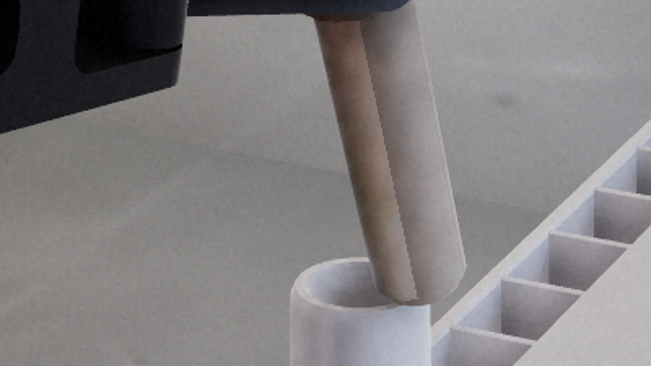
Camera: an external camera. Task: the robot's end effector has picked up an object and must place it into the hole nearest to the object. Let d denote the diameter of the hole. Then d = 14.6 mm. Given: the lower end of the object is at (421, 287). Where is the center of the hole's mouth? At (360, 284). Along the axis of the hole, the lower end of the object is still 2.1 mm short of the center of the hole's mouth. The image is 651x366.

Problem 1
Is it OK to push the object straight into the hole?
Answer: Not yet. Tilt the object's top 10° right and 7° to the far side, pivoting on its bottom. Move the object 9 mm left and 6 mm to the far side. Then guide it straight in.
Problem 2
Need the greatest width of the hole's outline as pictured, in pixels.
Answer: 105 px
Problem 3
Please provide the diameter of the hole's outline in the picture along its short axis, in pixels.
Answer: 44 px
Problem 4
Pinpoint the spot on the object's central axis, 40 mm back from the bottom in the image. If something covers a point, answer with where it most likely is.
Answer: (370, 44)
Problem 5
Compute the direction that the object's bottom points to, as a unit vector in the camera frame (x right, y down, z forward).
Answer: [0.19, 0.84, 0.52]
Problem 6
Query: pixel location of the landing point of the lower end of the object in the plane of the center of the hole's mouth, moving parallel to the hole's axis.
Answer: (420, 301)
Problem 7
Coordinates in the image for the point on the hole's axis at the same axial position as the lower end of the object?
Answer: (360, 270)
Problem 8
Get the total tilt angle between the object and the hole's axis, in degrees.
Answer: 13°
